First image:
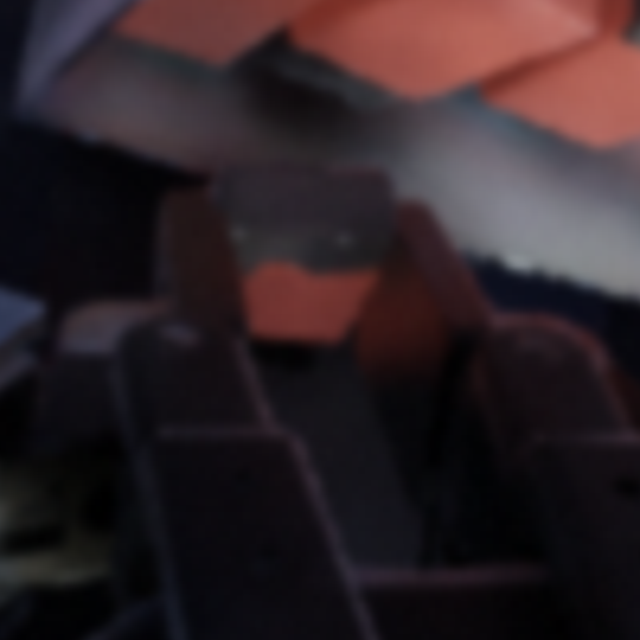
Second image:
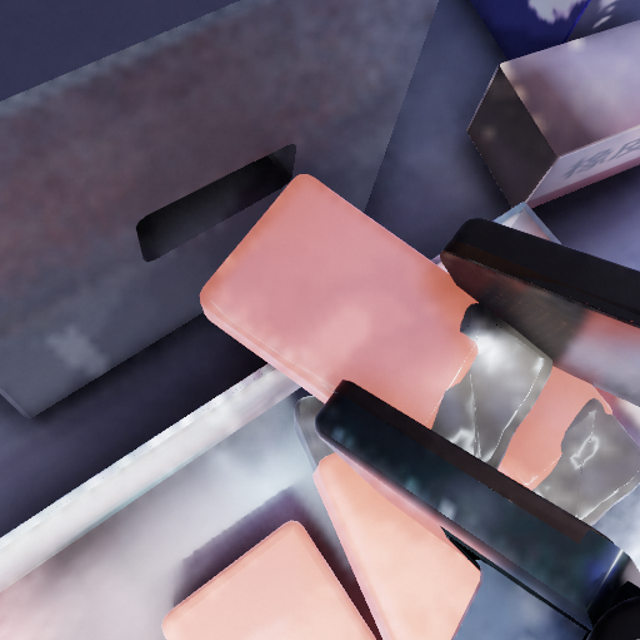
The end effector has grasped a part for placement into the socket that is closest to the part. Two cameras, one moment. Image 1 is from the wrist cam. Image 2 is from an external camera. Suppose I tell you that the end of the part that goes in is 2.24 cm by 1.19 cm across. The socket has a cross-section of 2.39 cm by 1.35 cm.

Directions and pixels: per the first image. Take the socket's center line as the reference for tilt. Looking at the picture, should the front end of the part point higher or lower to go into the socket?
higher
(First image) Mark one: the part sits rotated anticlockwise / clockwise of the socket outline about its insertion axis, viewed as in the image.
anticlockwise
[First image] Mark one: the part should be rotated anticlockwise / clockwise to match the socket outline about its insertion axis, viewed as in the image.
clockwise
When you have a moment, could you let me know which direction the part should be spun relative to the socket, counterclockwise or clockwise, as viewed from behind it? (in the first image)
Clockwise
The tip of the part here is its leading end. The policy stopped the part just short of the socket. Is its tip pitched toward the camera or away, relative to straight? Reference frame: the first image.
Its tip is pitched away from the camera.
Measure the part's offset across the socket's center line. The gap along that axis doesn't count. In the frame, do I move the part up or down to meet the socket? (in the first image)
down
